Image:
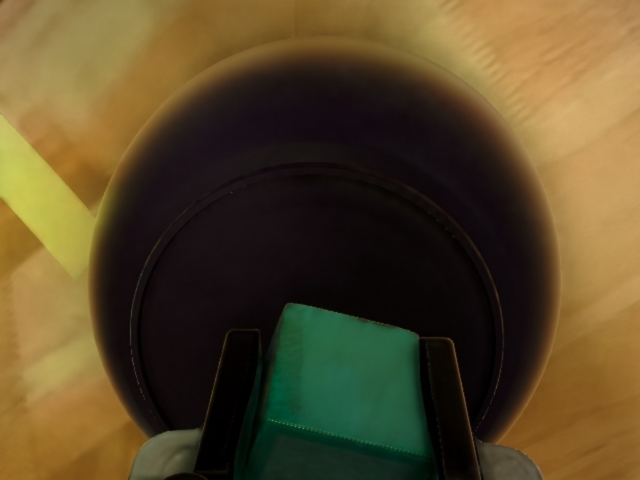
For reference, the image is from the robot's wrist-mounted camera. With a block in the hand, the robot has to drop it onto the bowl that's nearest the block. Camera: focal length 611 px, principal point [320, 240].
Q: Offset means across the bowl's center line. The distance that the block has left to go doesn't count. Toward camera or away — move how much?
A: 11.9 mm away from the camera.
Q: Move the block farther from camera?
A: Yes
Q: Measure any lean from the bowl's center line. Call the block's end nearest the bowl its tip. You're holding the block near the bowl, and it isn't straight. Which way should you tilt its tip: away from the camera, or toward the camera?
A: away
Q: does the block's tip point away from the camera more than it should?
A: no
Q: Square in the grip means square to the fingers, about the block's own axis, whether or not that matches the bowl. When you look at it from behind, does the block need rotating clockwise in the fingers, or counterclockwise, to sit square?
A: counterclockwise
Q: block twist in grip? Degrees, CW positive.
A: +16°
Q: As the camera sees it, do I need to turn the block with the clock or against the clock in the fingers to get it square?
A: against
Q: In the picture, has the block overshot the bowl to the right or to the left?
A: It has overshot to the right.
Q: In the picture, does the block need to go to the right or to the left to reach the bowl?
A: It needs to go to the left.
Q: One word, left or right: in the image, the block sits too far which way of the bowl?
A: right
